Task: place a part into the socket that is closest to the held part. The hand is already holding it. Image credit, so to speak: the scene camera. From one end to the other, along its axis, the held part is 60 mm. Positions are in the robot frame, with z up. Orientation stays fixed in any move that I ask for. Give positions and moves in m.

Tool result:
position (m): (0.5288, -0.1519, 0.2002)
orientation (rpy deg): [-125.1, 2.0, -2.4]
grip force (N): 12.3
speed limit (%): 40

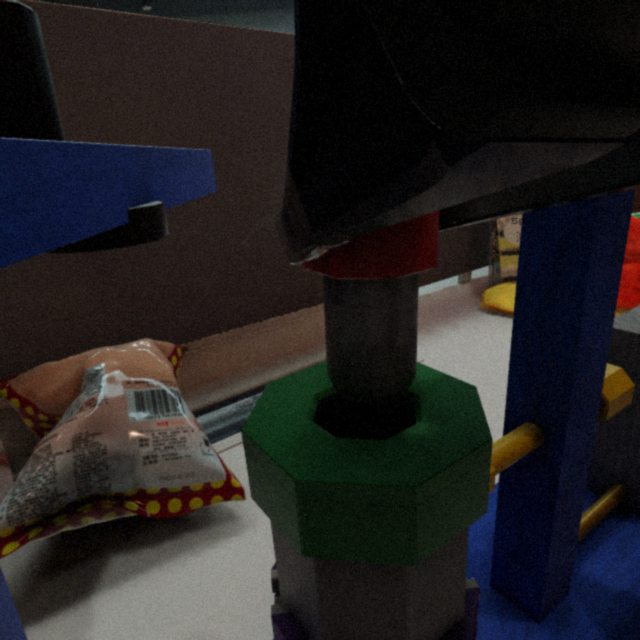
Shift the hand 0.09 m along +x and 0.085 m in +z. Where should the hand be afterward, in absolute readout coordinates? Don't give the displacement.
(0.6188, -0.1519, 0.2852)
